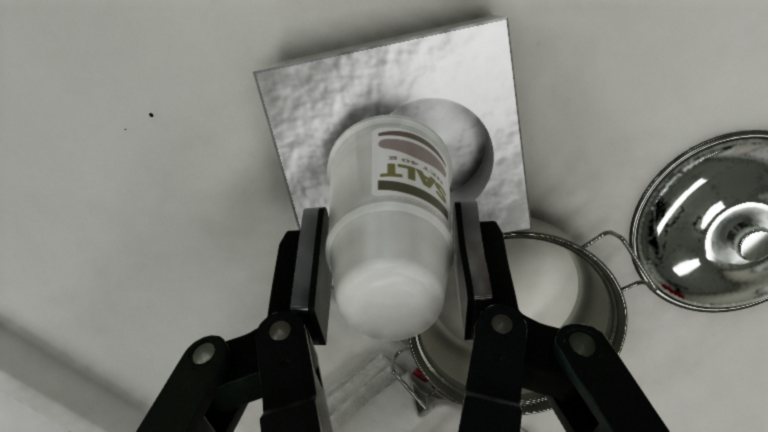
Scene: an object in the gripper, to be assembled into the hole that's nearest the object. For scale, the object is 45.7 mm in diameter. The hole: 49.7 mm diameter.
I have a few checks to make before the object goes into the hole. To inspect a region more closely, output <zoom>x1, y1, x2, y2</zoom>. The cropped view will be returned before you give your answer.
<zoom>220, 0, 570, 350</zoom>
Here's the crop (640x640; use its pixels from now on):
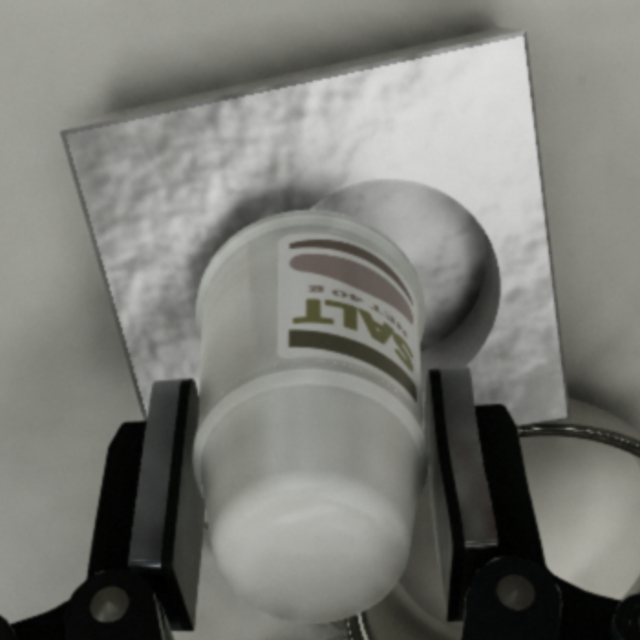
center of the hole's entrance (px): (386, 293)
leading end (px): (310, 314)
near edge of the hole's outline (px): (395, 179)
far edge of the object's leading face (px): (305, 406)
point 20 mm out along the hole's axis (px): (387, 320)
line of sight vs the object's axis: 30°
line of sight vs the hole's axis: 16°
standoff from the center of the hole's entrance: 19.8 mm
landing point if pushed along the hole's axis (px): (315, 288)
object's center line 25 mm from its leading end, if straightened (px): (302, 356)
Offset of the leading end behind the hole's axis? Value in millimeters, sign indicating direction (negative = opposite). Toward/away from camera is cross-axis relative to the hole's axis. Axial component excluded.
-0.2
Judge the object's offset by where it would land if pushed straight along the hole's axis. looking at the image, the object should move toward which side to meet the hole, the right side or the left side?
the right side
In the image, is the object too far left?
Yes
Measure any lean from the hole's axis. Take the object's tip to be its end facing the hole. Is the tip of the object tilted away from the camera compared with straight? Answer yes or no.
no
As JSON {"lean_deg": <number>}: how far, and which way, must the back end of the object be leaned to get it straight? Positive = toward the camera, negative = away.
{"lean_deg": 13}
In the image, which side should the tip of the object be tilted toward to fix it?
Right
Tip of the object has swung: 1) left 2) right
1
